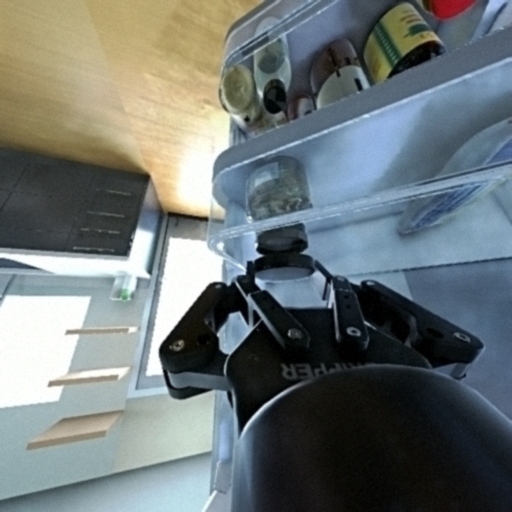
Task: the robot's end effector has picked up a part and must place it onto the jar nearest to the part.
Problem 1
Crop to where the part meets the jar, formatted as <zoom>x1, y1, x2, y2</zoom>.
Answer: <zoom>240, 190, 340, 290</zoom>
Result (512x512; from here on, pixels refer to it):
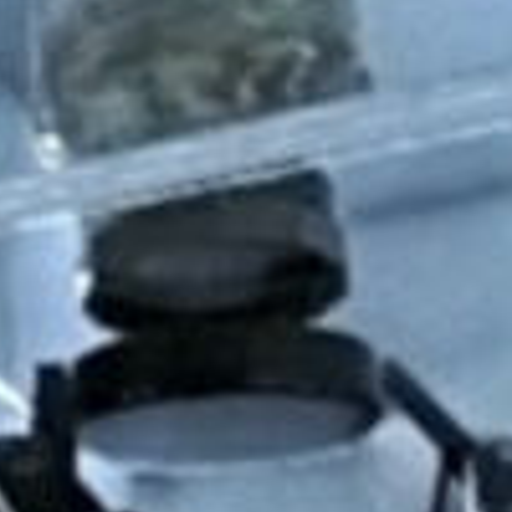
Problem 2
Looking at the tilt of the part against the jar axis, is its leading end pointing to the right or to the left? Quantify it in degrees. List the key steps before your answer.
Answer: Leading end at x=216, y=374
10 mm back along its center line: x=220, y=425
If it were straight, that would be at x=220, y=425
The difference has a component of 0.4 px to the right
At about 5.43 px/mm, that's 0.4 / 5.43 = 0.1 mm
Its back end leans asin(0.1 / 10) = 1° that way, so its leading end points to the left
Answer: Left, 1°
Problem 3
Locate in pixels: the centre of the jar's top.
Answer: x=212, y=300
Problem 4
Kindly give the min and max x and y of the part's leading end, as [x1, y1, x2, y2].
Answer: [63, 319, 378, 413]
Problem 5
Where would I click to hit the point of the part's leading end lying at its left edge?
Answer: x=64, y=384
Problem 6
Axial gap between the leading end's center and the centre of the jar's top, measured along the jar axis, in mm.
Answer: 14.4 mm
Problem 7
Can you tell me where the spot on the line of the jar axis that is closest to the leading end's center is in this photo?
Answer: x=217, y=371
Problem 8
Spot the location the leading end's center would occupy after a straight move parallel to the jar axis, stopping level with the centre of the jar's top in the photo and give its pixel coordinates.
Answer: x=212, y=304
